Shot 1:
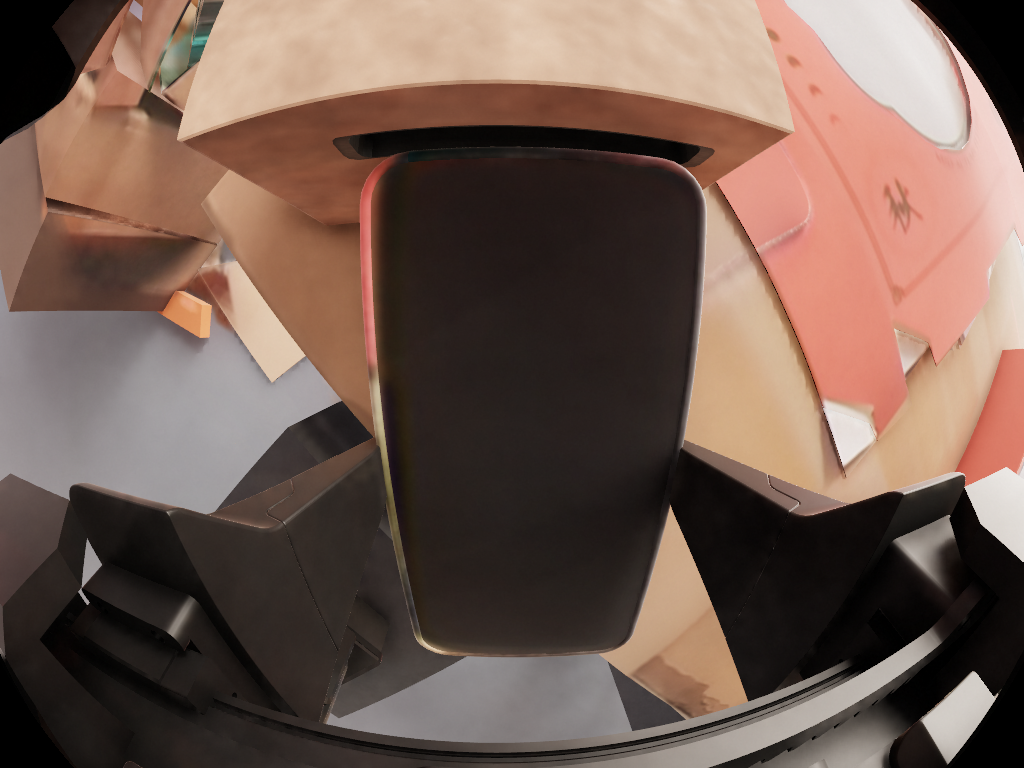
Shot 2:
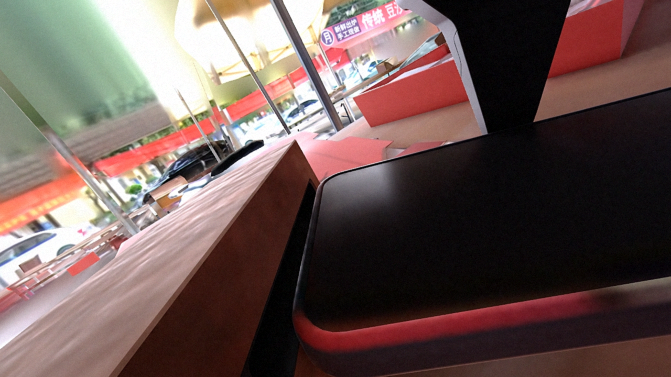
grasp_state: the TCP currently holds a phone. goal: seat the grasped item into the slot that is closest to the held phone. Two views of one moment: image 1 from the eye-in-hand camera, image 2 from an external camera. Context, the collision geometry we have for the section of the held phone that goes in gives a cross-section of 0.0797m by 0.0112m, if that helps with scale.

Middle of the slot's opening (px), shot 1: (527, 139)
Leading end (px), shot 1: (536, 150)
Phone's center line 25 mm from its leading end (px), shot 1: (535, 256)
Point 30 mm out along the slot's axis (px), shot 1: (528, 264)
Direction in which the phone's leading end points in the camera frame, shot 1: [0.01, -0.95, -0.31]
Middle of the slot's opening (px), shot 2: (302, 247)
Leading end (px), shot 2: (311, 240)
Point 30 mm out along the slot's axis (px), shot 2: (395, 209)
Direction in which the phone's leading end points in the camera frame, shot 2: [-0.96, 0.24, 0.14]
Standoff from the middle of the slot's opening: 2.7 mm
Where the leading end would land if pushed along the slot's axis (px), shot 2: (303, 244)
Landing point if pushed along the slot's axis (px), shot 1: (536, 139)
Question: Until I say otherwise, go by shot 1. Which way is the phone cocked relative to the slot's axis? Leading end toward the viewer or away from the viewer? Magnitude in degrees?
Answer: Toward, 11°
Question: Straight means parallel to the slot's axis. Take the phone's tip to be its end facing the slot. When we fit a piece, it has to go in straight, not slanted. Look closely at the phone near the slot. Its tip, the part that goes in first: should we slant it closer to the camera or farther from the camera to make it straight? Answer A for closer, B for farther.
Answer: B
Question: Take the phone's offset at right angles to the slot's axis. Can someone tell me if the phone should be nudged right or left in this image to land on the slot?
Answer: It should be nudged left.
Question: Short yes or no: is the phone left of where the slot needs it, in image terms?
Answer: No
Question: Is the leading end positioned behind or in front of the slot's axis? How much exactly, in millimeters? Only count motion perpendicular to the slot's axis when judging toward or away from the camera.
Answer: Behind, 0.2 mm
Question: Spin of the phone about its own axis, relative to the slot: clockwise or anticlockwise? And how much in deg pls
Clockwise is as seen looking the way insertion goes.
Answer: Anticlockwise, 2°
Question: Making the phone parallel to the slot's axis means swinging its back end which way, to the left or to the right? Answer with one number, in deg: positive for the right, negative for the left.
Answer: 1
